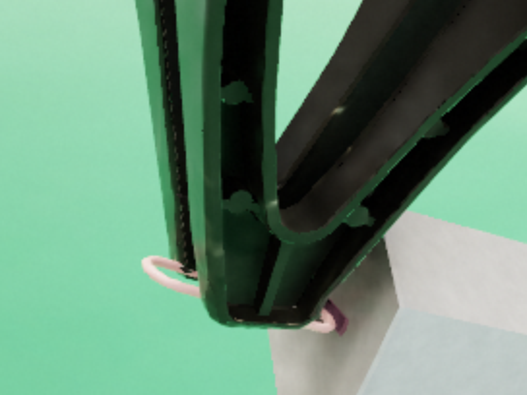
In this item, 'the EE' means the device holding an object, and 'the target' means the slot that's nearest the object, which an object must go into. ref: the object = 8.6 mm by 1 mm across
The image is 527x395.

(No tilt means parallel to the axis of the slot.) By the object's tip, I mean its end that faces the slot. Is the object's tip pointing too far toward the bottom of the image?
Yes

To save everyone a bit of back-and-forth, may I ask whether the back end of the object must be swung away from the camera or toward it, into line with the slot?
Away

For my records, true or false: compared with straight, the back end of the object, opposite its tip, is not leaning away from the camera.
True

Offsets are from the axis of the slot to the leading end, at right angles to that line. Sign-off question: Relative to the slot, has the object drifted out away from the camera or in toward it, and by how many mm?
In toward the camera, 2 mm

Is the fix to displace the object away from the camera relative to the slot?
Yes

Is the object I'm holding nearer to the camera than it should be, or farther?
It's nearer than it should be.

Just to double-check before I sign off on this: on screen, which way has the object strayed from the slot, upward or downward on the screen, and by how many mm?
Downward, 1 mm

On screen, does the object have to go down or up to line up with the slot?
Up
